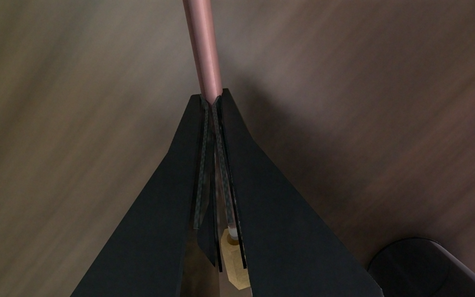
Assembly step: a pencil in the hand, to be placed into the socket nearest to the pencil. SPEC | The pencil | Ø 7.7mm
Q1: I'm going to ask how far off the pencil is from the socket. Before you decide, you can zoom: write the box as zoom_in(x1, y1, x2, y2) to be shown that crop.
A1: zoom_in(170, 197, 270, 297)
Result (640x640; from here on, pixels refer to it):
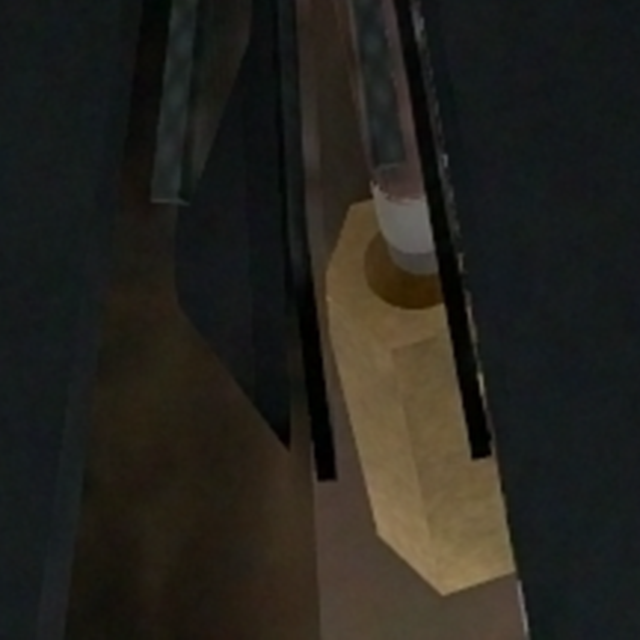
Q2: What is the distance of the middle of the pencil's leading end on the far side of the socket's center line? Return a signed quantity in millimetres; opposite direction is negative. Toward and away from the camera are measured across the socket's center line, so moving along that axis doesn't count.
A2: -0.3
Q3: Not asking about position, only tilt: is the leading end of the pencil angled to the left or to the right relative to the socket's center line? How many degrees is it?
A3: 0 degrees
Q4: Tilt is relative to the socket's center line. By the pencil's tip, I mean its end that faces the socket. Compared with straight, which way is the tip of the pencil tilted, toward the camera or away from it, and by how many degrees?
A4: Away from the camera, 9°
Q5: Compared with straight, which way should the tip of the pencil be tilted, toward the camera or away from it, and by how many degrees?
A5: Toward the camera, 9°
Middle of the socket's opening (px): (419, 260)
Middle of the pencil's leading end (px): (423, 245)
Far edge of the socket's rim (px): (410, 214)
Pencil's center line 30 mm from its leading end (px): (395, 77)
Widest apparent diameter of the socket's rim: 114 px
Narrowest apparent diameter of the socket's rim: 96 px
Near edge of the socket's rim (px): (427, 308)
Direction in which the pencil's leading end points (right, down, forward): [0.08, 0.69, 0.72]
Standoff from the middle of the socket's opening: 2.5 mm
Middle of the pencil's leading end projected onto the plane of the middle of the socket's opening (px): (426, 261)
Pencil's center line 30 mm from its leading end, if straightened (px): (385, 35)
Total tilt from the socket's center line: 9 degrees
